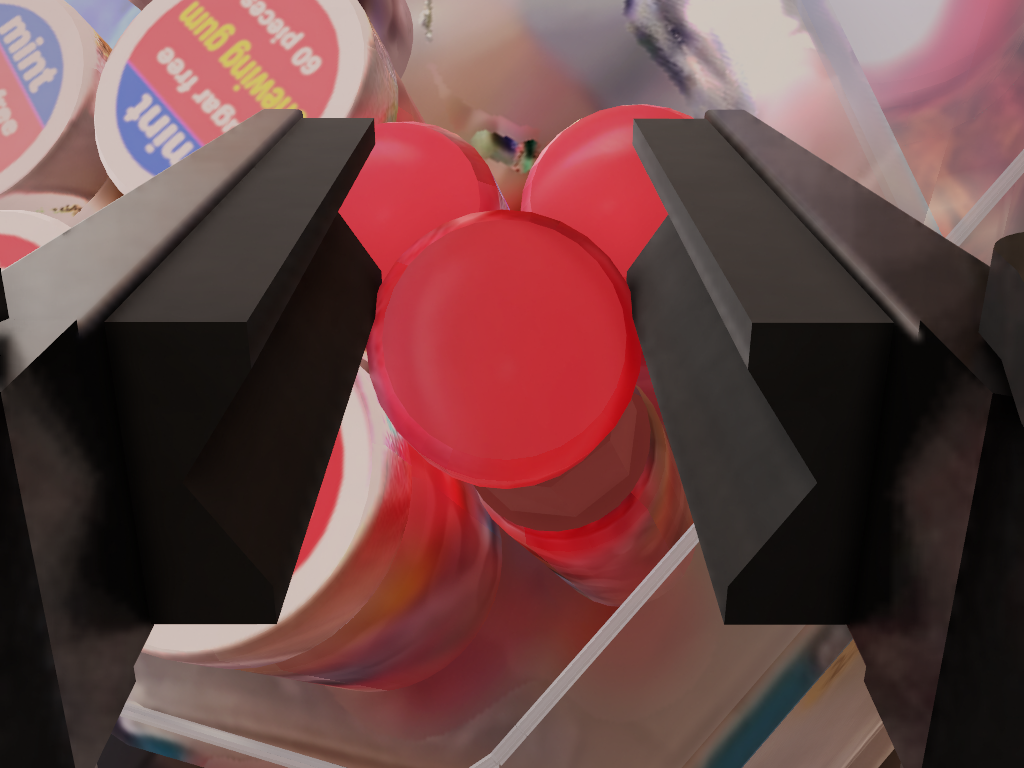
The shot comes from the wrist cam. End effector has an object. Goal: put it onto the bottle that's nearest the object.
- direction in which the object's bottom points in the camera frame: [-0.01, 0.14, 0.99]
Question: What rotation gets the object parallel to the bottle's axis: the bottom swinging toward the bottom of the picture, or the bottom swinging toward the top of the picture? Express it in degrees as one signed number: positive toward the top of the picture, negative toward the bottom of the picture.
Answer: -10.9
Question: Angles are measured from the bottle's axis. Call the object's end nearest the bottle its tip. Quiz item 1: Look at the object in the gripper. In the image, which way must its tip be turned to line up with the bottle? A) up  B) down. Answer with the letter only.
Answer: B
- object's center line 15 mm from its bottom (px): (504, 345)
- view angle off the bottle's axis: 22.1°
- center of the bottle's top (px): (527, 397)
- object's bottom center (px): (504, 367)
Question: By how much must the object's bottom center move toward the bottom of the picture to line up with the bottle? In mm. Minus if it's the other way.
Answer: 1.7
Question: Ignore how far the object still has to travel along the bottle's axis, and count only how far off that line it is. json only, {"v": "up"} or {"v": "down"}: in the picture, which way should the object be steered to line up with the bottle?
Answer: {"v": "down"}
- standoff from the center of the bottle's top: 6.9 mm
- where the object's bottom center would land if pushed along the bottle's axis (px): (517, 385)
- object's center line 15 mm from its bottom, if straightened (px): (471, 321)
